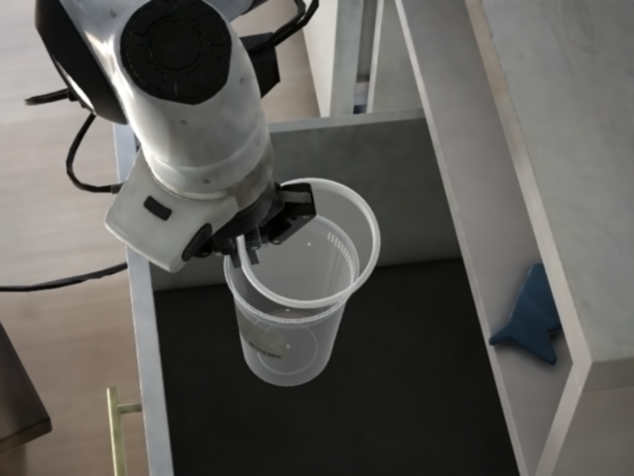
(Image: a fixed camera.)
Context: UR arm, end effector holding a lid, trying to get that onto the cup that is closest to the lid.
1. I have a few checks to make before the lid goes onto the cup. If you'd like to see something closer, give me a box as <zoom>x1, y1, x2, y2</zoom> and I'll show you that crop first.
<zoom>170, 60, 510, 400</zoom>
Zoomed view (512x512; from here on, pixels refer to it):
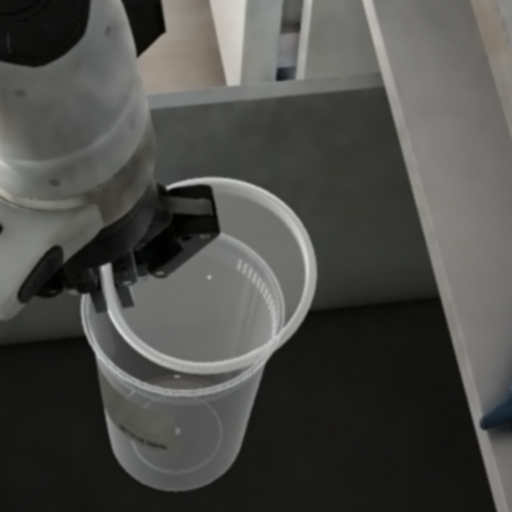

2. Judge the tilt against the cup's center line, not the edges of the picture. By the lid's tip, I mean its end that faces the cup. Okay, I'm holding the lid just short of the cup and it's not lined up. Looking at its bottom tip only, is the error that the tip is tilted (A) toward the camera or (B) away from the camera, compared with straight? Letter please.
B

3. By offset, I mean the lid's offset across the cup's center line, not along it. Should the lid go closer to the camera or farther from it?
Farther

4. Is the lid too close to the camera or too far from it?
Too close

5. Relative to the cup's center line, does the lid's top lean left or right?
left

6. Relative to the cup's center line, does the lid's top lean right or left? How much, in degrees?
left, 6°

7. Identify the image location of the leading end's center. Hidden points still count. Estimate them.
(209, 277)

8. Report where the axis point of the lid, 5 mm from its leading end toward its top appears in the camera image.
(208, 273)

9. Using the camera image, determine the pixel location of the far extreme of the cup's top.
(187, 225)

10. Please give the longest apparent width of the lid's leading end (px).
194 px

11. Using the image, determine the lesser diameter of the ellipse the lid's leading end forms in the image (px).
173 px

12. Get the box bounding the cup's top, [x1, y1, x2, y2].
[80, 225, 284, 394]

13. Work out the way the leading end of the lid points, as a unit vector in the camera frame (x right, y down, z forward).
[0.08, 0.42, 0.91]

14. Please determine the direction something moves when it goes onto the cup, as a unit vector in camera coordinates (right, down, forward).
[-0.04, 0.58, 0.81]

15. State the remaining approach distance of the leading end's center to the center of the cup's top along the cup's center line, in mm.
43.5 mm

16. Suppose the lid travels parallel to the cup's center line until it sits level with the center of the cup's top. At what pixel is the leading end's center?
(206, 321)

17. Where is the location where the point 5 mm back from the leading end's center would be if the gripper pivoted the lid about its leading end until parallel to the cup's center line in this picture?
(209, 271)
